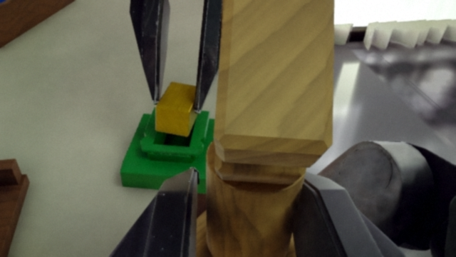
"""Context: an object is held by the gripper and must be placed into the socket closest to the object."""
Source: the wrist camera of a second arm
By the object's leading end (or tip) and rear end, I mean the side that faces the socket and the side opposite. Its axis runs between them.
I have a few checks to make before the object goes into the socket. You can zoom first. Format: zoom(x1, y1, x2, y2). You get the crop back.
zoom(100, 60, 200, 160)
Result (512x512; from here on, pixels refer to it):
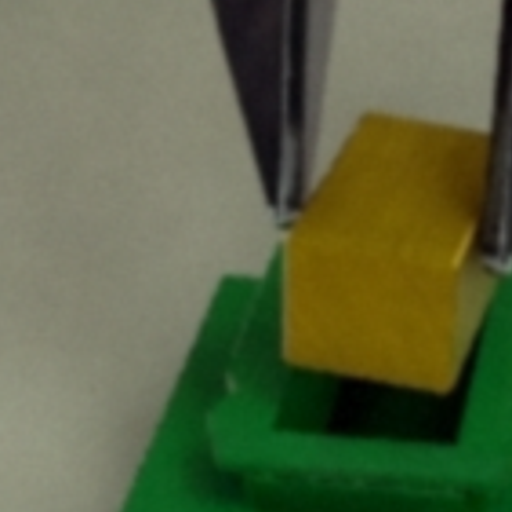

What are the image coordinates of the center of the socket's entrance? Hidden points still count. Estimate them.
(389, 348)

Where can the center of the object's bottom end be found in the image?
(401, 309)

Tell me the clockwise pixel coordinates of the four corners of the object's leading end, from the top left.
(358, 230), (510, 257), (449, 399), (280, 367)

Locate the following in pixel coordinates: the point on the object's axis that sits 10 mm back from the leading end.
(406, 220)

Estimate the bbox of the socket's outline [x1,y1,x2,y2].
[268, 260, 498, 447]

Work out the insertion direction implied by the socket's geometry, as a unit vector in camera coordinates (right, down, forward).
[-0.04, 0.79, 0.61]

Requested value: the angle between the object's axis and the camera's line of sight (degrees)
57 degrees

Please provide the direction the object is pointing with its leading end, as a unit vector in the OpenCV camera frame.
[-0.12, 0.82, 0.55]

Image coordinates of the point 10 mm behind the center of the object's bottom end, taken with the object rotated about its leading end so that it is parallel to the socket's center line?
(397, 223)

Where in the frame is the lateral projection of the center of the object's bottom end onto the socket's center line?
(388, 317)

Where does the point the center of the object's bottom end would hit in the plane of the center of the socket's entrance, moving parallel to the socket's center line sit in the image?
(403, 340)

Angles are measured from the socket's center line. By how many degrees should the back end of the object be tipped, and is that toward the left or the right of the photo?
5°, toward the left.

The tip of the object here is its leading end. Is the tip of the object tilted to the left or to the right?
The tip is tilted to the left.

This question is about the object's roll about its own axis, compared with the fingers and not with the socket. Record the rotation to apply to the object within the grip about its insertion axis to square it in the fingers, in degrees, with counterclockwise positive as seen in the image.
+8°

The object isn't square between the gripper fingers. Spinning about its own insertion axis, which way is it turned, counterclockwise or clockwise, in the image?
clockwise

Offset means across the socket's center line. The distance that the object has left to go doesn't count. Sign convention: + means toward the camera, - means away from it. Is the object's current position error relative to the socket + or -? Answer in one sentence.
The error is -.

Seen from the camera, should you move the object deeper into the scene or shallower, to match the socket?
Shallower

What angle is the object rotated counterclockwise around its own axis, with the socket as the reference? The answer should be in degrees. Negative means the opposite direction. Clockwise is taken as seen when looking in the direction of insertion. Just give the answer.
-5

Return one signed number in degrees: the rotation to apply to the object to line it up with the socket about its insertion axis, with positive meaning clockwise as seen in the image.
-5

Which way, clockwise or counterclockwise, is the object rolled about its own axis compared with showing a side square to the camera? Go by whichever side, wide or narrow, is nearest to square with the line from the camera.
Clockwise

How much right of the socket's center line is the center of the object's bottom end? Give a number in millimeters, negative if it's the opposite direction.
1.3

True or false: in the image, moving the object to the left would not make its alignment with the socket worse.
True

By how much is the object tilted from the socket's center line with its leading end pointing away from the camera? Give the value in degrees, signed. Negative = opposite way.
-3

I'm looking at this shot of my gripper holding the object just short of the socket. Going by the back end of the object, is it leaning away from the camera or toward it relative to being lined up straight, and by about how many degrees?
Away from the camera, 3°
